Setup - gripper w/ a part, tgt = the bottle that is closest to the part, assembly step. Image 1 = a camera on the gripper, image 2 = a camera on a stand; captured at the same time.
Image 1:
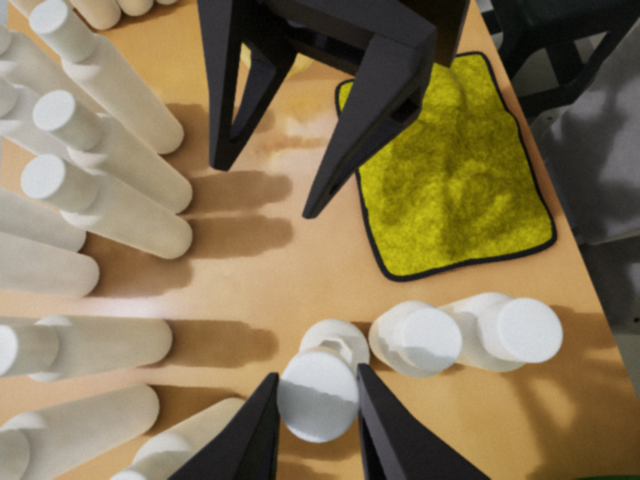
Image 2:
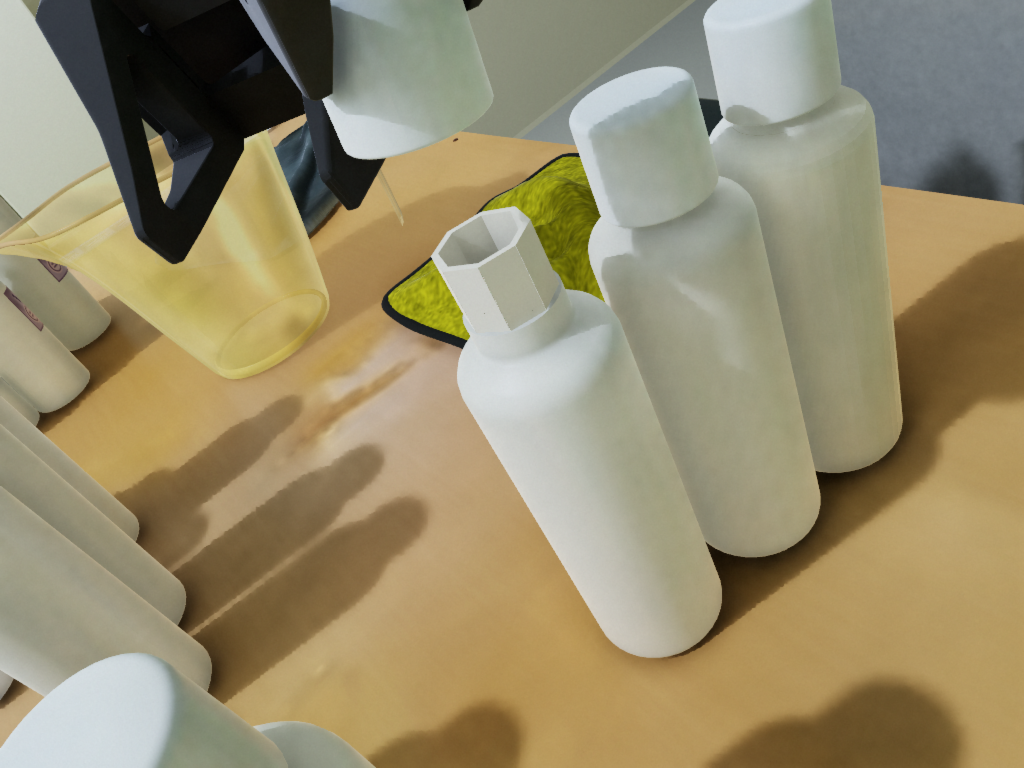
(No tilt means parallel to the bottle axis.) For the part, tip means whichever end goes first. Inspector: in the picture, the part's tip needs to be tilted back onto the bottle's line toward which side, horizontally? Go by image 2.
Right
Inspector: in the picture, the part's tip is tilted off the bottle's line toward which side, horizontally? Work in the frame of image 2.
Left
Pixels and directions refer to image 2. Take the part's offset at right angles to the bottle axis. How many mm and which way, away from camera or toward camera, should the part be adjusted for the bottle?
5.9 mm away from the camera.
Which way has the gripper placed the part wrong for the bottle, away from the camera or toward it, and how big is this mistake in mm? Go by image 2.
Toward the camera, 5.9 mm.
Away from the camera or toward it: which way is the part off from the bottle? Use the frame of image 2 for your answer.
toward
